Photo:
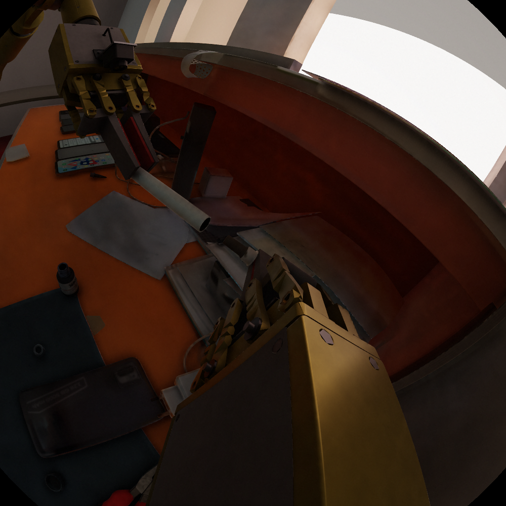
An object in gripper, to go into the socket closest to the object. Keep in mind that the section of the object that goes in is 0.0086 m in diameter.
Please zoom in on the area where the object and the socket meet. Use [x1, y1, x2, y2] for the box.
[180, 170, 280, 270]
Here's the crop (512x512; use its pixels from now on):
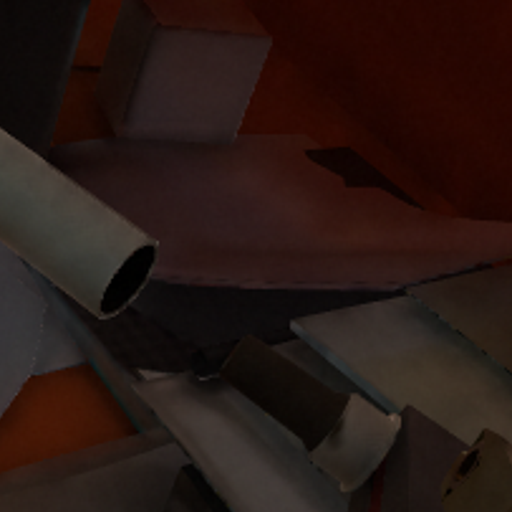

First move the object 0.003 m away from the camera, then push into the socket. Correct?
No. That move goes the wrong way. Swing the object's tail end 19 degrees towards the camera, pivoting on its leading end. Move the object 0.003 m towards the camera. Then slide it straight in.
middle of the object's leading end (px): (232, 353)
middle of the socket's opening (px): (128, 280)
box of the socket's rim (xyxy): [101, 245, 155, 314]
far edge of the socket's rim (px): (140, 288)
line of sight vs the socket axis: 69 degrees
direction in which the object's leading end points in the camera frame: [-0.79, -0.58, -0.21]
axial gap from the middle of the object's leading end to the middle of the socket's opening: 0.020 m
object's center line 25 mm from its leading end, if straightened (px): (362, 448)
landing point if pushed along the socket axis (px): (136, 282)
